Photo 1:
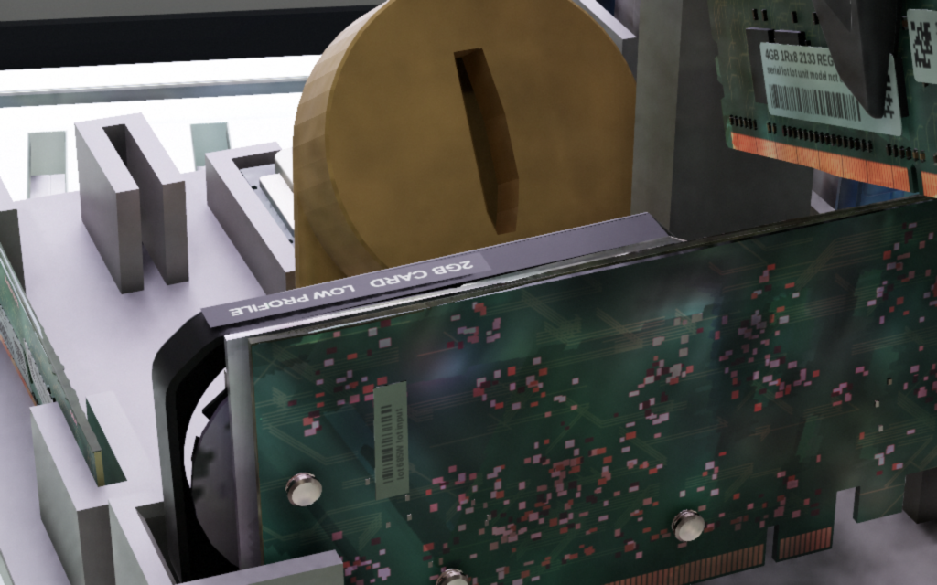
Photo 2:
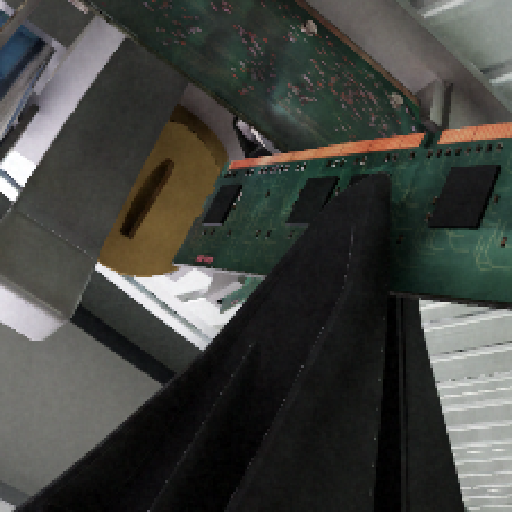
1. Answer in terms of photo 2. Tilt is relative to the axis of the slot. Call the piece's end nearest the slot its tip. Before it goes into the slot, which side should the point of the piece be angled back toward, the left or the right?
It should be angled back toward the right.

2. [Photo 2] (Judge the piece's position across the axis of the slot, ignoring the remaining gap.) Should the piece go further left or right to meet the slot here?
right

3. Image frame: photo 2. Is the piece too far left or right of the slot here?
left

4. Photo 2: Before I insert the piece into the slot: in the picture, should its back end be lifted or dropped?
Dropped

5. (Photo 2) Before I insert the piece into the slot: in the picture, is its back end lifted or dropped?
Lifted
